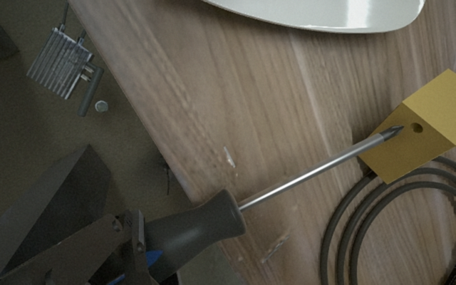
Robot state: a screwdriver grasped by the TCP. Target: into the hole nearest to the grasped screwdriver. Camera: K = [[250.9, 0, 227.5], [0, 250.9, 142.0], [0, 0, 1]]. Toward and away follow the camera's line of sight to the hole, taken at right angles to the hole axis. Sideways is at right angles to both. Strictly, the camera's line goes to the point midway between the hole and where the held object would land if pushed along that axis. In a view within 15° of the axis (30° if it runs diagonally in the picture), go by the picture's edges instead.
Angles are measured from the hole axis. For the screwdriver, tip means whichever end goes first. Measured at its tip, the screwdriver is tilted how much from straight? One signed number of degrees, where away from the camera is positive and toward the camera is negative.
-9°
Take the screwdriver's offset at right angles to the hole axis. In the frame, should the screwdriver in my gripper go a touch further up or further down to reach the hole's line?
down
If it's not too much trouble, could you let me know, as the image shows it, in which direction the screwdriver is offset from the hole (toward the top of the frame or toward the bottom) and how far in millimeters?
Toward the top of the frame, 5 mm
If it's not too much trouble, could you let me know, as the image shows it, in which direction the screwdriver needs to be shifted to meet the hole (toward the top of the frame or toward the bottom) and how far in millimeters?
Toward the bottom of the frame, 5 mm
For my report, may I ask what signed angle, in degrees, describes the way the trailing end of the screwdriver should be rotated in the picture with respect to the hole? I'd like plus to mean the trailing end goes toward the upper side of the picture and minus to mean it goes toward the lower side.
-10°
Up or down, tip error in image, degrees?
Down 10°
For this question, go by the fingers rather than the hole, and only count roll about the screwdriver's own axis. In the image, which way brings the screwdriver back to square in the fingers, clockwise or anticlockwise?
anticlockwise
